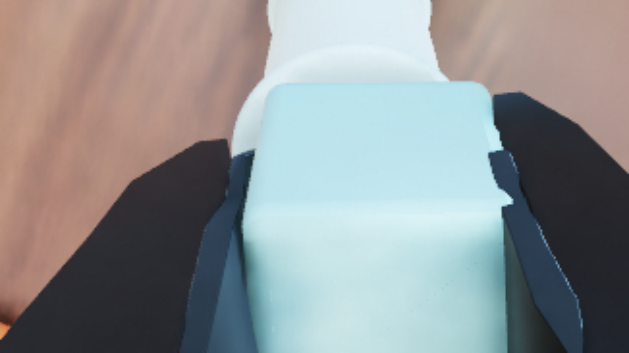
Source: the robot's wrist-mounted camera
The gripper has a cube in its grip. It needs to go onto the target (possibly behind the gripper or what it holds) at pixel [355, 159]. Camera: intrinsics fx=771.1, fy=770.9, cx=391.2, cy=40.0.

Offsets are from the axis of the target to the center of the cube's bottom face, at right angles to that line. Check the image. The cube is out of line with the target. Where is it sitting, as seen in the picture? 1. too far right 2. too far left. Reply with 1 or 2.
1
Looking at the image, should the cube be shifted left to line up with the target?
Yes
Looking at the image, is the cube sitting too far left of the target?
No
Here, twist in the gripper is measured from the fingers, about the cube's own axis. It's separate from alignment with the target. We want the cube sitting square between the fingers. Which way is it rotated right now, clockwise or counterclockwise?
Right now it's rotated clockwise, by 6°.
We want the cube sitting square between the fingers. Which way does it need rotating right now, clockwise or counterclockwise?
It needs rotating counterclockwise, by 6°.
